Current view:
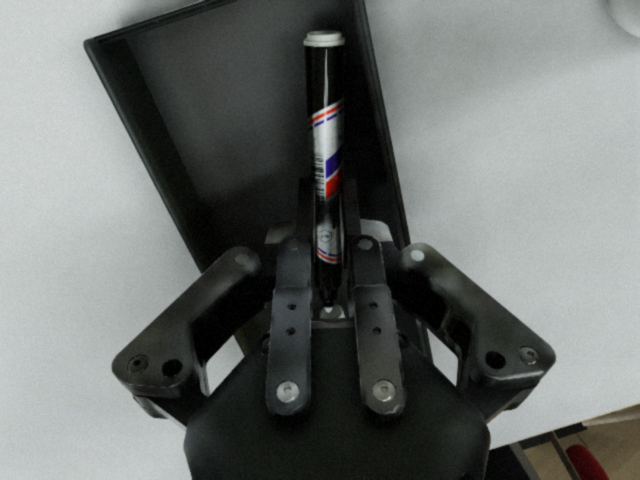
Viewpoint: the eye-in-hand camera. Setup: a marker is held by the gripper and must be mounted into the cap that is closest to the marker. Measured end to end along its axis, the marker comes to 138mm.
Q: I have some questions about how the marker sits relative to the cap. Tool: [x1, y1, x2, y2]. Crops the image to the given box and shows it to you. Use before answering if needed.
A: [280, 270, 380, 370]
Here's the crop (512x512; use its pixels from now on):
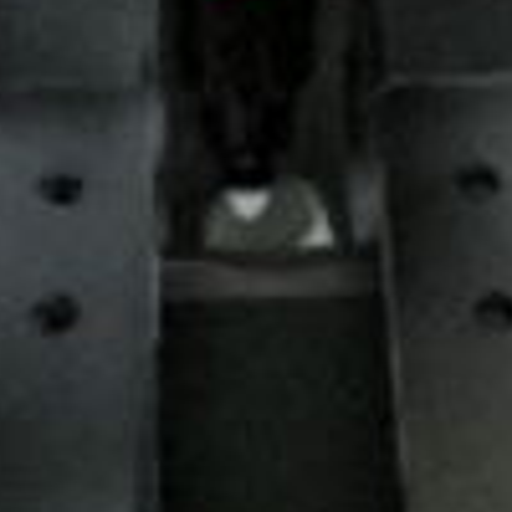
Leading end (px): [248, 215]
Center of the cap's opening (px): [260, 214]
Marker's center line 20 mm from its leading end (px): [246, 67]
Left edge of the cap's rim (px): [210, 232]
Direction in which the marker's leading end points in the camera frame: [0.02, 0.84, 0.54]
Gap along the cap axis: 5 mm
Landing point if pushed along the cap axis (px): [259, 246]
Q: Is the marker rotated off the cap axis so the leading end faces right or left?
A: Left
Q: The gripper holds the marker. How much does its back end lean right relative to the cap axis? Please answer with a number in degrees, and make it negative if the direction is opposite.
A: 14
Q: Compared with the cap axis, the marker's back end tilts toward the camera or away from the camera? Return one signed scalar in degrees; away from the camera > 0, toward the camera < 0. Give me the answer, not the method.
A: -3
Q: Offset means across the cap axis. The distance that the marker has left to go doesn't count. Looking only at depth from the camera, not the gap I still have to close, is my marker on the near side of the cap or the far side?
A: It's on the near side.
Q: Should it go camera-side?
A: No.
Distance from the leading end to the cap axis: 5 mm
